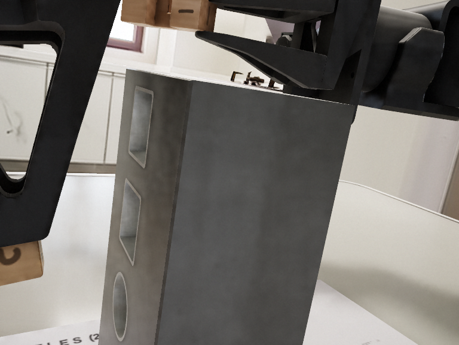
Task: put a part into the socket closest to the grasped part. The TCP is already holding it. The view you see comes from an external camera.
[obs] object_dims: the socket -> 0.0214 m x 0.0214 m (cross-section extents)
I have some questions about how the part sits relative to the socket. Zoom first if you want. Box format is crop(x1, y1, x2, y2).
crop(0, 120, 200, 320)
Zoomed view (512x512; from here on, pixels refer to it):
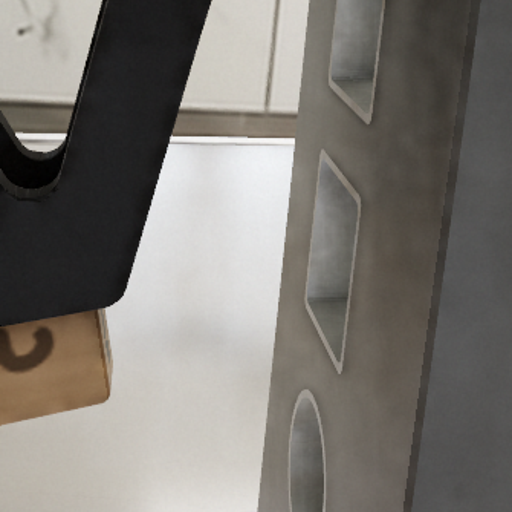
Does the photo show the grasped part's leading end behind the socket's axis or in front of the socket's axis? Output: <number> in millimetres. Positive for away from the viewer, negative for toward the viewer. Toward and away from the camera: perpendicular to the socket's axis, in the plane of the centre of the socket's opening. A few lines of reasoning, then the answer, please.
Leading end at (102, 312), socket at (330, 256)
Gap along the axis ≈ 27.1 mm
Pushed straight in, it lands at (320, 306)
Its miss has a component of 9.5 px away from the viewer
Scale that way ≈ 1.76 px/mm
Offset = 9.5 / 1.76 = 5.4 mm
Answer: 5.4
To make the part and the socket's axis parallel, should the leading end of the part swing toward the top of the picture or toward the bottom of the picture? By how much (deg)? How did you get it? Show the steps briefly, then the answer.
Leading end at (102, 312)
10 mm back along its center line: (12, 329)
If it were straight, that would be at (11, 315)
The difference has a component of 14.5 px toward the bottom of the picture
At about 8.43 px/mm, that's 14.5 / 8.43 = 1.7 mm
Its back end leans asin(1.7 / 10) = 10° that way, so its leading end points toward the top of the picture
Answer: down, 10°
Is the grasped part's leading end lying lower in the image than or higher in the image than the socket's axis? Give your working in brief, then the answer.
Leading end at (102, 312), socket at (330, 256)
Gap along the axis ≈ 27.1 mm
Pushed straight in, it lands at (320, 306)
Its miss has a component of 49.9 px toward the bottom of the picture
Scale that way ≈ 7.51 px/mm
Offset = 49.9 / 7.51 = 6.6 mm
Answer: lower
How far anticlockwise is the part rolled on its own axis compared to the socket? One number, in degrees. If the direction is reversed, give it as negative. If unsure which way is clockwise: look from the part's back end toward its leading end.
15
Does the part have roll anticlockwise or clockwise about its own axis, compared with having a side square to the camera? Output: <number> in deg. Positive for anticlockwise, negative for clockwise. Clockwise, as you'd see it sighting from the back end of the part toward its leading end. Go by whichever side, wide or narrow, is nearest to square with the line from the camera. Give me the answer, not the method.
-9
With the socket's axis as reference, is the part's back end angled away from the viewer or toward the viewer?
away
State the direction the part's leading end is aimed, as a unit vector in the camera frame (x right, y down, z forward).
[0.91, -0.14, 0.39]
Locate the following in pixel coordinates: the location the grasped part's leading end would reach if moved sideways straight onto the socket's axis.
(106, 257)
